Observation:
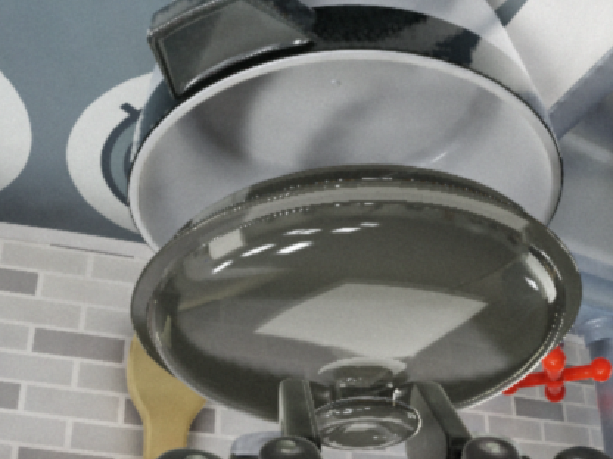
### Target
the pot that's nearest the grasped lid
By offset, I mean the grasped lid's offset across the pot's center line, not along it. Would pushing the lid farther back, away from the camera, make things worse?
Yes

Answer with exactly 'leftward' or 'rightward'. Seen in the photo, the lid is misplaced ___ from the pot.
rightward

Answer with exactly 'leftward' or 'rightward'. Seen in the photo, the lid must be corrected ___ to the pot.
leftward

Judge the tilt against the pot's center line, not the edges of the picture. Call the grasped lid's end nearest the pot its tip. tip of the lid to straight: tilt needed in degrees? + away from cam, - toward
-4.1°
